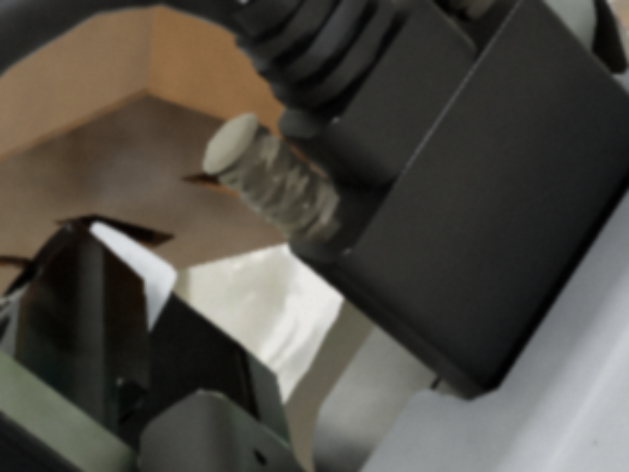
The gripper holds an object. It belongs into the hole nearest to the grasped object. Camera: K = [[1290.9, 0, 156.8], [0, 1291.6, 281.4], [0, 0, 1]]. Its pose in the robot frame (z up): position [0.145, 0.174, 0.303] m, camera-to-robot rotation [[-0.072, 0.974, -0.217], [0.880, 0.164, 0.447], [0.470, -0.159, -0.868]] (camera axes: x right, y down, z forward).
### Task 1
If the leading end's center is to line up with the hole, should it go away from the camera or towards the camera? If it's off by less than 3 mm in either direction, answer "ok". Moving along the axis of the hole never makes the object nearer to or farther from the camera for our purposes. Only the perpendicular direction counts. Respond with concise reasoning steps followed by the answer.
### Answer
Leading end at (143, 244), hole at (119, 230)
Gap along the axis ≈ 4.3 mm
Pushed straight in, it lands at (145, 218)
Its miss has a component of 14.5 px towards the camera
Scale that way ≈ 1.63 px/mm
Offset = 14.5 / 1.63 = 8.9 mm
Final answer: away
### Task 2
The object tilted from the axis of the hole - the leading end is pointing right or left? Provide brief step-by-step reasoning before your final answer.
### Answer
Leading end at (143, 244)
10 mm back along its center line: (116, 299)
If it were straight, that would be at (137, 305)
The difference has a component of 20.8 px left
At about 6.35 px/mm, that's 20.8 / 6.35 = 3.3 mm
Its rear end leans asin(3.3 / 10) = 19° that way, so its leading end points right
Final answer: right
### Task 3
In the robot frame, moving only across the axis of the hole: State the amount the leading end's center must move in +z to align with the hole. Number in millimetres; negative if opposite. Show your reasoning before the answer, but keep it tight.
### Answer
Move right ≈ -4.0 mm, along [0.02, 0.90, 0.43]
Move away from the camera ≈ 8.9 mm, along [0.01, 0.43, -0.90]
z: -4.0 × 0.43 + 8.9 × -0.9 = -9.7 mm
Final answer: -9.7
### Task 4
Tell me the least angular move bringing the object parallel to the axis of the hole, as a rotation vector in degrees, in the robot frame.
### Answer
[0, -6, 18]
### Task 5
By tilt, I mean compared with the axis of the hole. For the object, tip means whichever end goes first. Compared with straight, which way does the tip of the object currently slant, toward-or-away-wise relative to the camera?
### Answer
Away from the camera
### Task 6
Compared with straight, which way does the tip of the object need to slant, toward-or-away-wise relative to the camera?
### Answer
Toward the camera
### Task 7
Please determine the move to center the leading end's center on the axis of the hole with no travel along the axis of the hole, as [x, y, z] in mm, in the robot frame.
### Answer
[0.0, 0.2, -9.8]
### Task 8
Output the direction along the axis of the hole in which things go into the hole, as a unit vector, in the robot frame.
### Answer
[-1.00, 0.02, 0.00]
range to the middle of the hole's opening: 21.6 cm
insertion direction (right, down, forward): [0.09, -0.97, 0.23]
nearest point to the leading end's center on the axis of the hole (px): (116, 255)
